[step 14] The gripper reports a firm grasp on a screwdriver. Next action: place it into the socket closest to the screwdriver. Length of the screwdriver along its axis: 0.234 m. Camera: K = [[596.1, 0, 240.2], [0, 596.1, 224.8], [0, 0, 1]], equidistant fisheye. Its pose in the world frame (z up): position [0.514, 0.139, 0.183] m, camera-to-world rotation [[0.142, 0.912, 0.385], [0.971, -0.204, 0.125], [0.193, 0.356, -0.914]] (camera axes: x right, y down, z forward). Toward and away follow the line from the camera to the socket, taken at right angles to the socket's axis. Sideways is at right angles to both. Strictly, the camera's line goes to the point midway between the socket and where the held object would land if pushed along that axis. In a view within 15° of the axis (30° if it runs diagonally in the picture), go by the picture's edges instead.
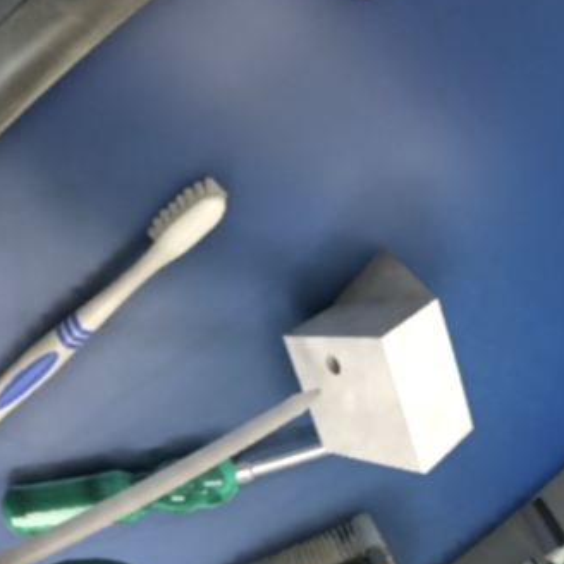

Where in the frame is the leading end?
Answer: [320, 390]
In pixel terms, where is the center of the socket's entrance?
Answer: [332, 364]
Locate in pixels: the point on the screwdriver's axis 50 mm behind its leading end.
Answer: [201, 460]
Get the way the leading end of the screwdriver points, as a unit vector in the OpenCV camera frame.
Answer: [0.74, -0.24, 0.63]
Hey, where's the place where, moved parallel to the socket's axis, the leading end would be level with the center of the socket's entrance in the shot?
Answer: [326, 385]
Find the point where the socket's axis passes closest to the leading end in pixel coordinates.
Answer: [326, 369]
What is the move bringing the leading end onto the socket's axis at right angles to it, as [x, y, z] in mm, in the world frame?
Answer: [-10.3, 1.9, 2.9]
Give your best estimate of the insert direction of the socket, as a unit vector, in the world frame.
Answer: [0.03, 0.89, -0.46]
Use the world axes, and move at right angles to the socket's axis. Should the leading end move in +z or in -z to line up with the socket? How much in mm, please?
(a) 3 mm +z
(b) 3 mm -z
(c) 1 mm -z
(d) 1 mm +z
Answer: a
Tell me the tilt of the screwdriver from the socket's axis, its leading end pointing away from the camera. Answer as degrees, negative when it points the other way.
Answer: 7
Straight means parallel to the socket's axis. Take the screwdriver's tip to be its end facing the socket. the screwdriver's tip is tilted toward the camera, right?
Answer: no
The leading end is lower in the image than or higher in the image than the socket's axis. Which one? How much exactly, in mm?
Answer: lower, 5 mm
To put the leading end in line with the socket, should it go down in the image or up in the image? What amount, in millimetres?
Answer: up, 5 mm
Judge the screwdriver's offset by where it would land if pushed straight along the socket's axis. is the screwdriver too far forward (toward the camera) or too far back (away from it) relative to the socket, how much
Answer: too far back, 10 mm
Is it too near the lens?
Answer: No
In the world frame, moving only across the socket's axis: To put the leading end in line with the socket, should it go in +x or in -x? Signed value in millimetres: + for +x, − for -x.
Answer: -10
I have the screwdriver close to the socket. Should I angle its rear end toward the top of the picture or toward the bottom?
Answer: Bottom
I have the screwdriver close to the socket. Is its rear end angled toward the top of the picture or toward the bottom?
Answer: Top
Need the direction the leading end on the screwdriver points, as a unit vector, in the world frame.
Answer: [0.13, 0.85, -0.51]
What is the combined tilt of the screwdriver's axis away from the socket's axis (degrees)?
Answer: 7°
